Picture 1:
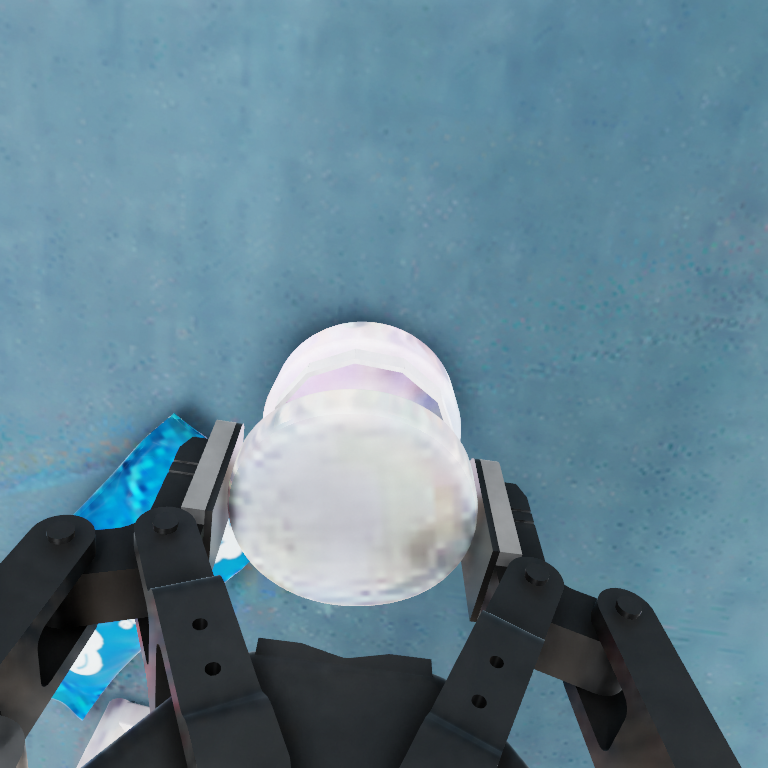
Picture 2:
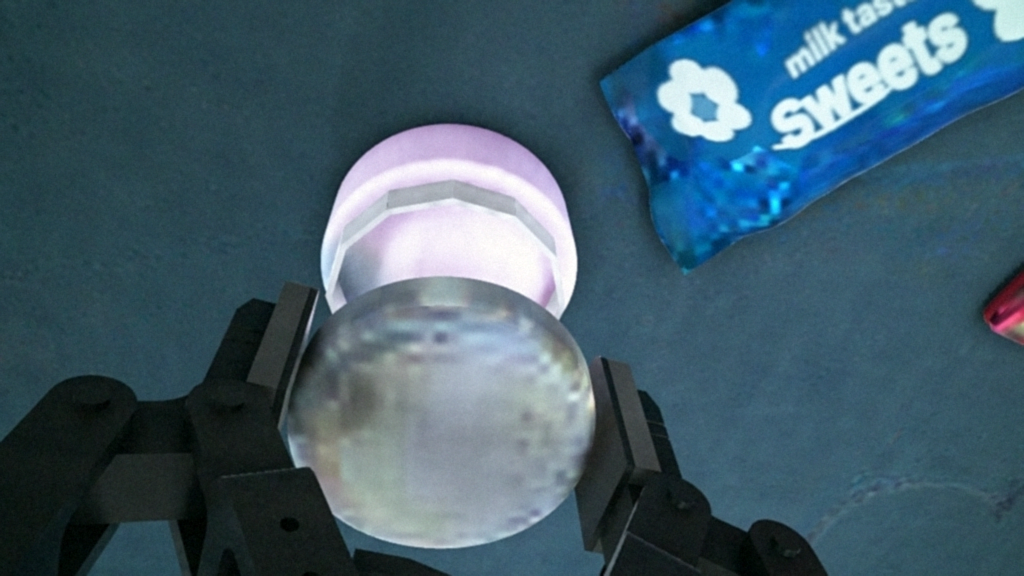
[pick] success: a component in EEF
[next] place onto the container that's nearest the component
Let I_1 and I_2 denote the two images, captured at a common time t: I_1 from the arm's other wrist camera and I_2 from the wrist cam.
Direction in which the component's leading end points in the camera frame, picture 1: [0.01, -0.49, 0.87]
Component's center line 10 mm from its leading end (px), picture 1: (352, 519)
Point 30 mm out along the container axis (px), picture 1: (356, 502)
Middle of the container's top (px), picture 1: (361, 446)
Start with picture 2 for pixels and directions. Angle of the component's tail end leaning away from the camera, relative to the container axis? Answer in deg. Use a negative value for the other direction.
-7.0
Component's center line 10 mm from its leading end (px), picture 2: (443, 437)
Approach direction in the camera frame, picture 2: [-0.04, -0.60, 0.80]
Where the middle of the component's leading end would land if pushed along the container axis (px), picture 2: (446, 312)
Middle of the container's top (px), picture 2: (446, 301)
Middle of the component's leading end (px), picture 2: (443, 405)
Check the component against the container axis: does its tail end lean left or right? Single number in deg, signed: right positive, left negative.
+0.4
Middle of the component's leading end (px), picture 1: (354, 492)
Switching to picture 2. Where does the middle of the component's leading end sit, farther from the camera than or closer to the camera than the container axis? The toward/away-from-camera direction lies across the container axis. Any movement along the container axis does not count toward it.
Farther
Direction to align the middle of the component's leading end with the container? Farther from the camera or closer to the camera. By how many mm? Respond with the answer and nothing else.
3.0 mm closer
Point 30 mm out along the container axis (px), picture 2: (443, 393)
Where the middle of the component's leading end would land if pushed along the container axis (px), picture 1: (360, 437)
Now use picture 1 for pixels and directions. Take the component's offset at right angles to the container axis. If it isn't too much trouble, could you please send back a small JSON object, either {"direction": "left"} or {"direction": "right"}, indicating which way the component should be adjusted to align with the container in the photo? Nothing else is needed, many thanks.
{"direction": "right"}
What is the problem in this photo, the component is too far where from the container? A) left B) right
A
